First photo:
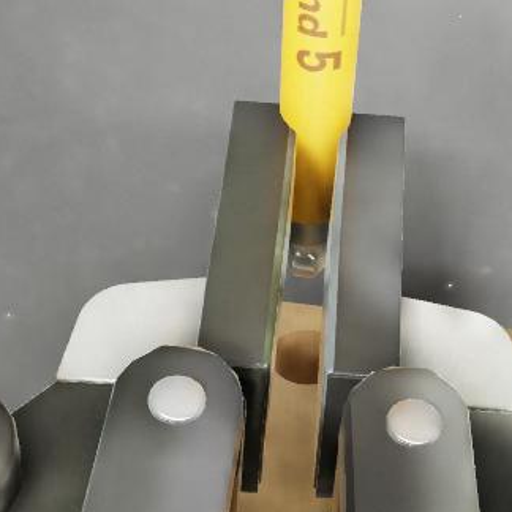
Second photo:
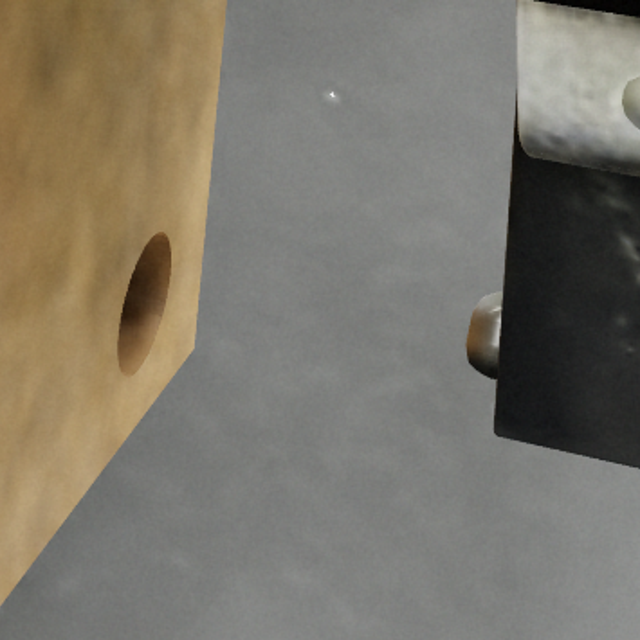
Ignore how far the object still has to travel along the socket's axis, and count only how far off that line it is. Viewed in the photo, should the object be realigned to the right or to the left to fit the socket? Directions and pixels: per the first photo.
Right

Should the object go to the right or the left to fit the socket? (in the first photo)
It should go to the right.

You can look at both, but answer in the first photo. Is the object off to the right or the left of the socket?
It's off to the left.

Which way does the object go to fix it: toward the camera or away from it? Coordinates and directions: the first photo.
Away from the camera, 3.9 mm.

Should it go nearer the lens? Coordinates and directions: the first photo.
No

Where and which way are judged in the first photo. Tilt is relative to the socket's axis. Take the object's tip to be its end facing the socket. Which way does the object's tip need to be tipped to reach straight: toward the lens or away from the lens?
Toward the lens, by 3.3°.

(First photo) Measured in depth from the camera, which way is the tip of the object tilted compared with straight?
Away from the camera

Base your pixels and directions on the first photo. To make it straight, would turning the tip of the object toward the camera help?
Yes
